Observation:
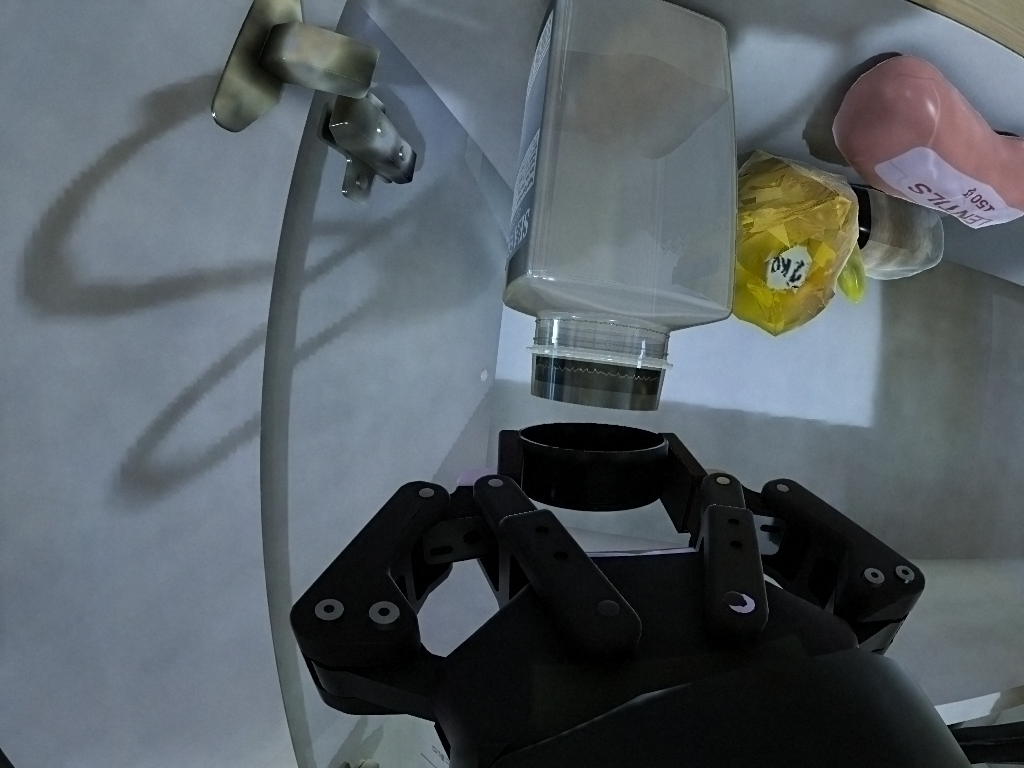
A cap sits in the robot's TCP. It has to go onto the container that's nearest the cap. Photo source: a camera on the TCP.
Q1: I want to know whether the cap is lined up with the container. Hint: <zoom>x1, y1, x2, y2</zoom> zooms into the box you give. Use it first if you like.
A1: <zoom>420, 340, 700, 620</zoom>
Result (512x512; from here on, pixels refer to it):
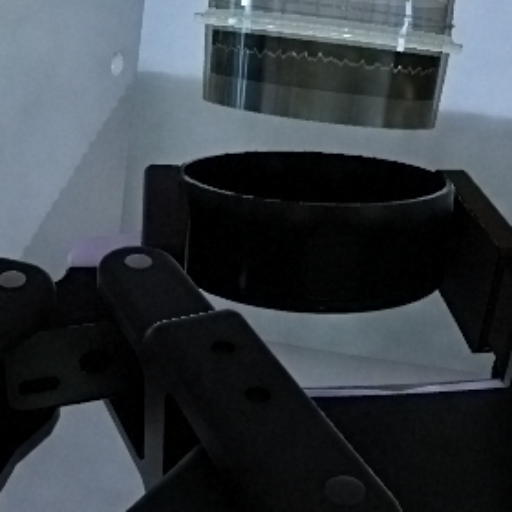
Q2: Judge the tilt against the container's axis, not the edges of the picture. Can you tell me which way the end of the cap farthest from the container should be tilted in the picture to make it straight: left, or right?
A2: Left
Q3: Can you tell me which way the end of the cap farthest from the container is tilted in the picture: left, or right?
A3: Right
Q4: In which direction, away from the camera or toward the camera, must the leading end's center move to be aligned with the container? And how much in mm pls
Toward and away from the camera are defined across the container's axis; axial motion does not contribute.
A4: Can't tell exactly from this view: somewhere between 2.0 mm away and 22.0 mm away. A closer look or another angle would help.
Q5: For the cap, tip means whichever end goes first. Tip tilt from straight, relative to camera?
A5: 2° toward the camera.
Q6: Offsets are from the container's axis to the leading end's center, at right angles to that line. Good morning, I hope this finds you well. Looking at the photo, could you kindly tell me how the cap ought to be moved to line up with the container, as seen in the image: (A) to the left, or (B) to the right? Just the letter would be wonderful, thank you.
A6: A
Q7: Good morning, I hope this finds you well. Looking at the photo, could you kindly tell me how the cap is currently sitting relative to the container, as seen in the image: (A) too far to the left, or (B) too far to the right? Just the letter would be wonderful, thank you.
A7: B
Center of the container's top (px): [318, 111]
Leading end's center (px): [315, 173]
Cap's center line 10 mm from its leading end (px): [312, 223]
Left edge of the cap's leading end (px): [177, 165]
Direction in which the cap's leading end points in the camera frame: [0.03, -1.00, -0.08]
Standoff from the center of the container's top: 11.3 mm
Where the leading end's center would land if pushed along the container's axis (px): [322, 116]
